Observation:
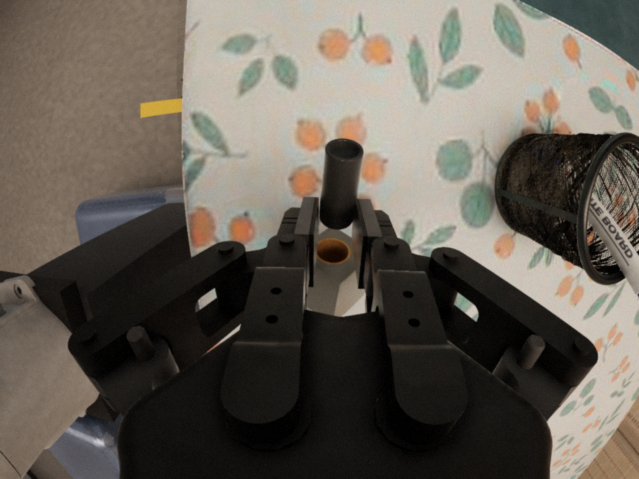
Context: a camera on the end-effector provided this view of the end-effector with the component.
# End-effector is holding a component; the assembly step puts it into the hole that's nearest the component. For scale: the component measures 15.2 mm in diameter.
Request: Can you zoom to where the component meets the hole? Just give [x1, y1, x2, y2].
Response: [240, 120, 430, 310]
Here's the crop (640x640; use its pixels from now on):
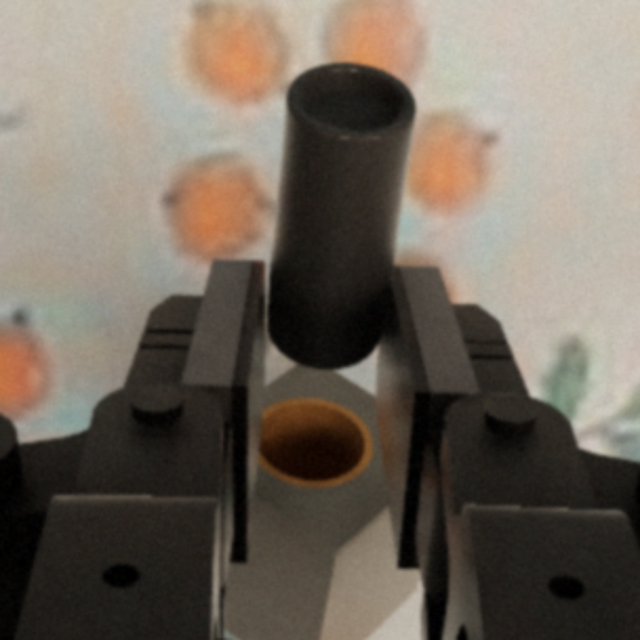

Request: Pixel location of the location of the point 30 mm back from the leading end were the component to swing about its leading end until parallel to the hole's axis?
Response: (350, 124)

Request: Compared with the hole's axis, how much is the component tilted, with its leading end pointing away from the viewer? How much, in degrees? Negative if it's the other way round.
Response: 9.9

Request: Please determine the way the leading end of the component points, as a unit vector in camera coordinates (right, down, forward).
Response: [-0.04, 0.60, 0.80]

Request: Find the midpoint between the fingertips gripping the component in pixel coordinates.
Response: (323, 353)

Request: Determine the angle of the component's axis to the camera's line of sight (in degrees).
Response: 41.5 degrees

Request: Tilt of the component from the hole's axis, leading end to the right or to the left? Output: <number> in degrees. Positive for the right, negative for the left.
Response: 0.3

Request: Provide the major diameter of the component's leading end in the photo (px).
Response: 115 px

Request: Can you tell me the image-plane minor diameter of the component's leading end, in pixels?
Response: 86 px

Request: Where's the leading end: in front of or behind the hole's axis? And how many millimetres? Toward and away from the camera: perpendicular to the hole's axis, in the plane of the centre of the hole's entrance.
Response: in front, 2.0 mm

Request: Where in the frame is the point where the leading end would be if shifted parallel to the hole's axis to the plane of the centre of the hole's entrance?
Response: (307, 450)

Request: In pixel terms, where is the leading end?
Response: (324, 326)

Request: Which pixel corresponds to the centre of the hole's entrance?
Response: (310, 440)

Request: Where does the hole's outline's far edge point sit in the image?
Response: (315, 404)

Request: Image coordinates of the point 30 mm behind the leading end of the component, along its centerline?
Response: (345, 149)

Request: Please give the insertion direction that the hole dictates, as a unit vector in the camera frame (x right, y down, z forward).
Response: [-0.07, 0.73, 0.68]
